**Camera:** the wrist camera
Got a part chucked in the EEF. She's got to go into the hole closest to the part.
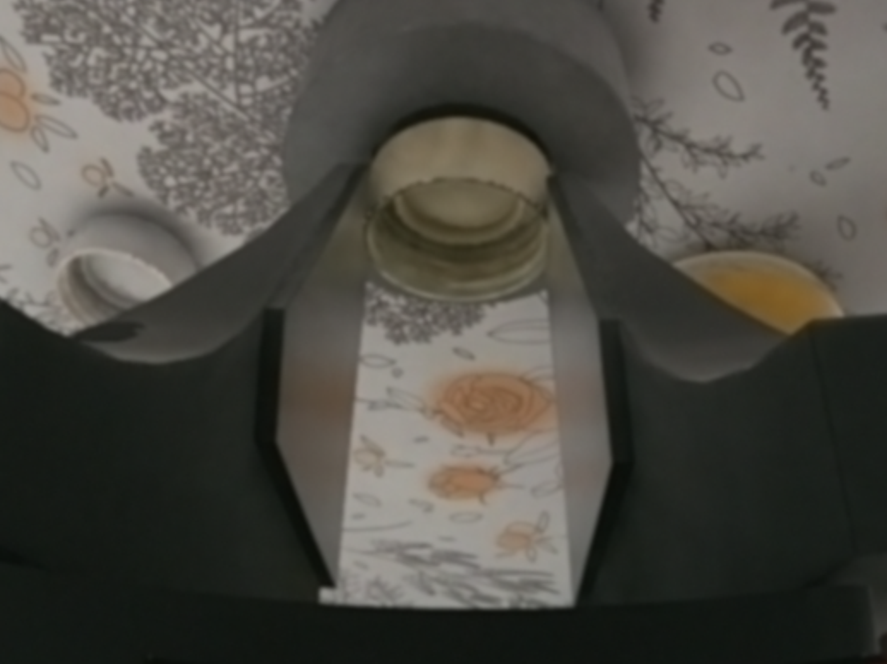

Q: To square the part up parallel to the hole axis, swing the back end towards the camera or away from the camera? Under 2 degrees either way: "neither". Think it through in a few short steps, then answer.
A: If it were straight, the part would be seen about 39° from end-on
It's seen about 47° from end-on
Its back end leans 47 - 39 = 8° away from the camera, so its leading end points towards the camera
=> Towards

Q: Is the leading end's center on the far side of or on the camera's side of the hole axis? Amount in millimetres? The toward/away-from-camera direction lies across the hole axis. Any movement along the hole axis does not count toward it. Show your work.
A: Leading end at (460,183), hole at (460,181)
Gap along the axis ≈ 4.2 mm
Pushed straight in, it lands at (461,167)
Its miss has a component of 13.8 px towards the camera
Scale that way ≈ 4.59 px/mm
Offset = 13.8 / 4.59 = 3.0 mm
=> Camera's side, 3.0 mm
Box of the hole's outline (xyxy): [366, 102, 554, 251]
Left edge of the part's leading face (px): (370,178)
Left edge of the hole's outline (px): (366,176)
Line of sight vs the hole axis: 38 degrees
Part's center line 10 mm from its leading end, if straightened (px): (458,222)
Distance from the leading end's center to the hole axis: 3.0 mm
